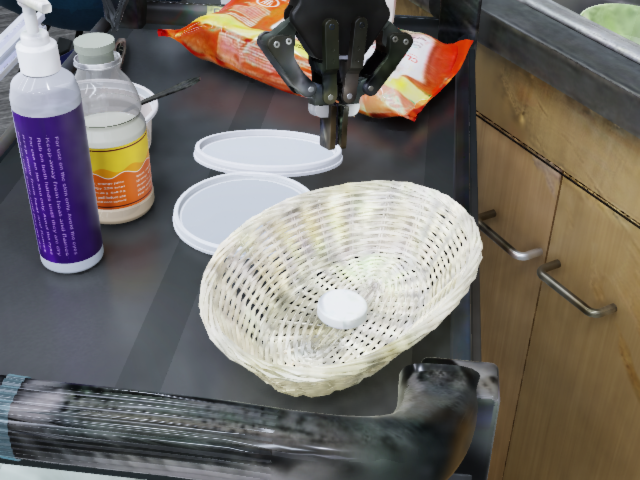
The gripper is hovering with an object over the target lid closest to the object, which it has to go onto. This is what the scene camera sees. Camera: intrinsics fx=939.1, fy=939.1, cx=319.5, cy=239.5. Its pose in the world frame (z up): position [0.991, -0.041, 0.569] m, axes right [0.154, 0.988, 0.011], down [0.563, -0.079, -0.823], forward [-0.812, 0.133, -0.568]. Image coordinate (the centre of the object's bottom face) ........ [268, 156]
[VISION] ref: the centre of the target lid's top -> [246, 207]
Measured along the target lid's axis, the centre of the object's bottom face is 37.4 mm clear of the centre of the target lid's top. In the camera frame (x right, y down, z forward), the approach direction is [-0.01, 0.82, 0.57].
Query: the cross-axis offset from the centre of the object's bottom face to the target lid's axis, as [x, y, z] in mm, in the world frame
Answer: [15.8, -20.5, 0.0]

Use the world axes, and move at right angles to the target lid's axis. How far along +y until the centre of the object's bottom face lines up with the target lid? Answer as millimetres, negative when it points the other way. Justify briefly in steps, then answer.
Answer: Move right ≈ -19.1 mm, along [0.08, 1.00, 0.00]
Move to the far side ≈ -17.4 mm, along [-1.00, 0.08, 0.00]
y: -19.1 × 1.0 + -17.4 × 0.08 = -20.5 mm
Answer: -20.5

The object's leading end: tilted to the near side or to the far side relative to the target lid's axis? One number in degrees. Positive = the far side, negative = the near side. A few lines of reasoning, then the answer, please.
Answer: If it were straight, the object would be seen about 60° from end-on
It's seen about 75° from end-on
Its tail end leans 75 - 60 = 15° to the far side, so its leading end points to the near side
Answer: -15

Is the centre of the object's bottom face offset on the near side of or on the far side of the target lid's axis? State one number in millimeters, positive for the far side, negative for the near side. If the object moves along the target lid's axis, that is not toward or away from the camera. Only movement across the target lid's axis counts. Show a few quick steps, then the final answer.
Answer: Leading end at [268, 156], target lid at [246, 207]
Gap along the axis ≈ 37.4 mm
Pushed straight on, it lands at [269, 195]
Its miss has a component of 11.3 px to the far side
Scale that way ≈ 0.65 px/mm
Offset = 11.3 / 0.65 = 17.4 mm
Answer: 17.4

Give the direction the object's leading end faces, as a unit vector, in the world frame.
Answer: [0.24, -0.07, -0.97]

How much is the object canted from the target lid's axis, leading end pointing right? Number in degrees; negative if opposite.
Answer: -3

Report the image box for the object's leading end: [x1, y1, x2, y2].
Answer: [193, 138, 342, 177]

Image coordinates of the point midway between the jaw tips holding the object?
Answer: [332, 147]

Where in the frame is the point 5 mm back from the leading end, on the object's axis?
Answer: [268, 150]

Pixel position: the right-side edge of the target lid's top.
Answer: [318, 205]

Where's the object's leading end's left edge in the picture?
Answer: [193, 154]

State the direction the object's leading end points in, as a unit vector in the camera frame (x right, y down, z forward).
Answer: [-0.04, 0.94, 0.34]

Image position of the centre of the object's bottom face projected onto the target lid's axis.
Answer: [244, 167]

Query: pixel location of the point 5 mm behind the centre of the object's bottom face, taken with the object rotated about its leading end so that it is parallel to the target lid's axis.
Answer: [268, 150]
